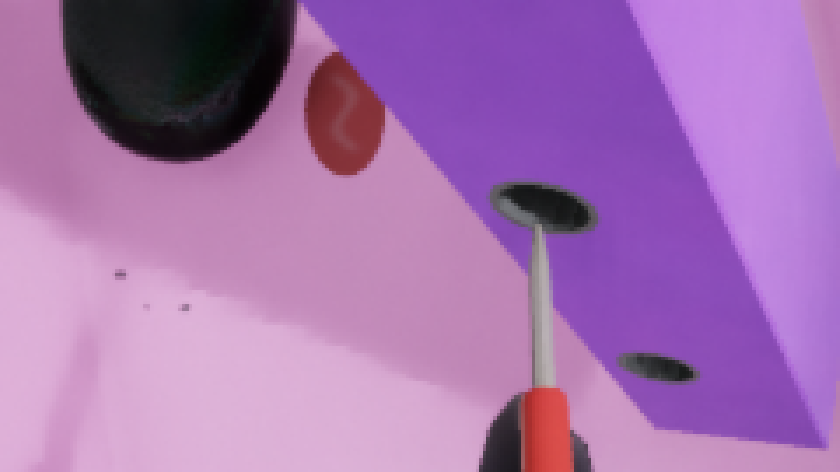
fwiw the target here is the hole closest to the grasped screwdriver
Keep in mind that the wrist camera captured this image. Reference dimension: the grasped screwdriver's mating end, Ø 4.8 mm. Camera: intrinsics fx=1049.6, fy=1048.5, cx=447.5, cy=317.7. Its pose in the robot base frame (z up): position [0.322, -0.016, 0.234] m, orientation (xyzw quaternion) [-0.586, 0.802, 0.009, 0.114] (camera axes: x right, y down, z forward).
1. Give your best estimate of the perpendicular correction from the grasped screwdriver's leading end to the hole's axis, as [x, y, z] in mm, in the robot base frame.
[0.4, -0.9, 3.0]
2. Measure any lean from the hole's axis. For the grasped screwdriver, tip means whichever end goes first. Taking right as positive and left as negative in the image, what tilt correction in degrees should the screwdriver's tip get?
13°
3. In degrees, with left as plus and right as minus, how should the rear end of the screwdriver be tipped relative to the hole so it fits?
+13°
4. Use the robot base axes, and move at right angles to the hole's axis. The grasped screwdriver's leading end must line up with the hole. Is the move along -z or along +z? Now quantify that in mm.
3 mm +z
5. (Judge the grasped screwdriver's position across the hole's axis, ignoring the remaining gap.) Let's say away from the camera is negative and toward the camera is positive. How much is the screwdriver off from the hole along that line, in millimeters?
-3 mm
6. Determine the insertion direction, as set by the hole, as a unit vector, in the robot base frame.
[0.84, -0.47, -0.25]
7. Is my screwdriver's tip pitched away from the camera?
Yes.
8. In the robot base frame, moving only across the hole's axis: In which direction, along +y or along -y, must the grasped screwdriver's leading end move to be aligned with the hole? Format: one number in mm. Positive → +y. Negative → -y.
-1
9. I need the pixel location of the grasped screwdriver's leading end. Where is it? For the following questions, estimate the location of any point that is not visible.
x=537, y=226
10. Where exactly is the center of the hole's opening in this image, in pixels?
x=543, y=209
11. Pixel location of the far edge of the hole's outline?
x=538, y=228
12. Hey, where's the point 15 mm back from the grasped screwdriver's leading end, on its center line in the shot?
x=542, y=338
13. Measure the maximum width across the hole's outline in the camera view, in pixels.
95
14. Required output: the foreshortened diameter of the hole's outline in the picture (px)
41
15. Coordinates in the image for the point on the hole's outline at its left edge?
x=497, y=197
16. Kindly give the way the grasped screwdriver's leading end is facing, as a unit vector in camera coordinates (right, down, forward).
[0.02, -0.82, 0.57]
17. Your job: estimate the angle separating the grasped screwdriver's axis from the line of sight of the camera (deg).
50
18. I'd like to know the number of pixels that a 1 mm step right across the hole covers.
9.2
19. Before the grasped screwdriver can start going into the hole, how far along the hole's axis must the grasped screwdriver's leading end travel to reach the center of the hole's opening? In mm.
1 mm
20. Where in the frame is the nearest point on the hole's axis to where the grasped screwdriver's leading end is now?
x=541, y=215
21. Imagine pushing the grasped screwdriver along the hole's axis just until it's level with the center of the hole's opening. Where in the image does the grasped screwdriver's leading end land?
x=539, y=220
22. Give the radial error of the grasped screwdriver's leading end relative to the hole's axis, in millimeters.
3
